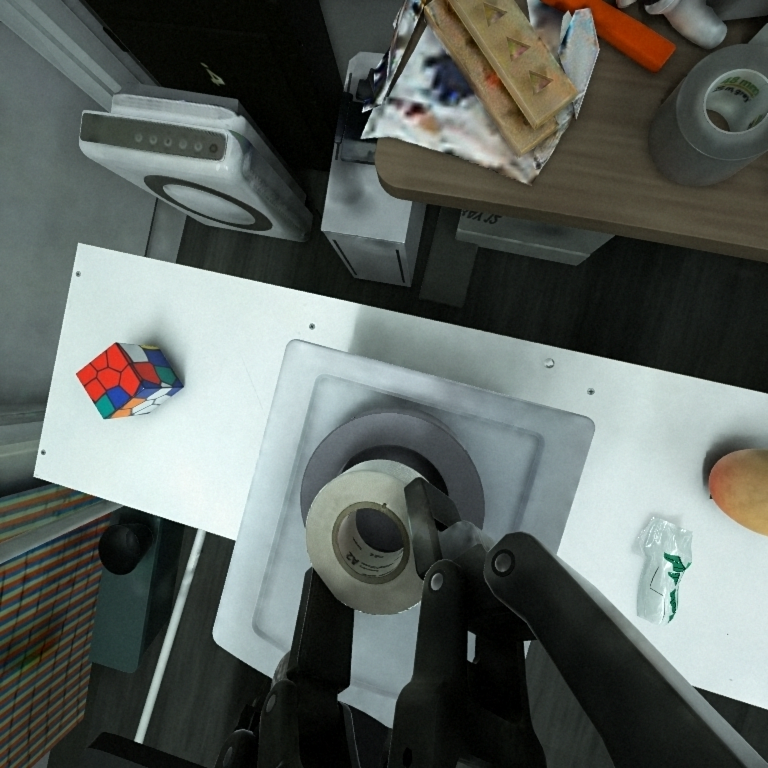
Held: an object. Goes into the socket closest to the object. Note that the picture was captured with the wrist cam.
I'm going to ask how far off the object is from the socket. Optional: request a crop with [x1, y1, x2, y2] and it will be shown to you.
[300, 360, 560, 620]
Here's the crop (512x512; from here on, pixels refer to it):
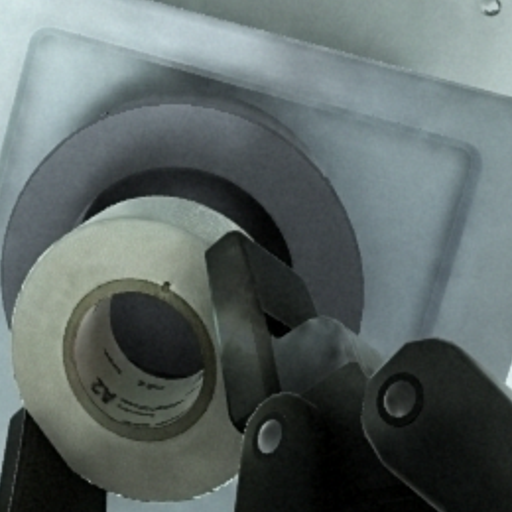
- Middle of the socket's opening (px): (175, 284)
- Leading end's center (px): (165, 319)
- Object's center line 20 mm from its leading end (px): (137, 360)
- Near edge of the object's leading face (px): (199, 203)
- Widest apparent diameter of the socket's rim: 240 px
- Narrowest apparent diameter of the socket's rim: 227 px
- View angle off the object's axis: 27 degrees
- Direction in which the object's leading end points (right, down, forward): [0.27, 0.00, 0.96]
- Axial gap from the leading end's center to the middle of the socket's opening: 18.9 mm
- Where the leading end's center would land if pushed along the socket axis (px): (174, 287)
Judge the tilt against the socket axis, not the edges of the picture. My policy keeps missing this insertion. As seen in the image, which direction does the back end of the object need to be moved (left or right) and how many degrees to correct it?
Right, 8 degrees
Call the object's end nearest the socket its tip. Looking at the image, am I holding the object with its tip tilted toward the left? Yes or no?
No
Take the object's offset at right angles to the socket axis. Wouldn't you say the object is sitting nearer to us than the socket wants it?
No
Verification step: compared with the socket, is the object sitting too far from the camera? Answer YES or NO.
YES
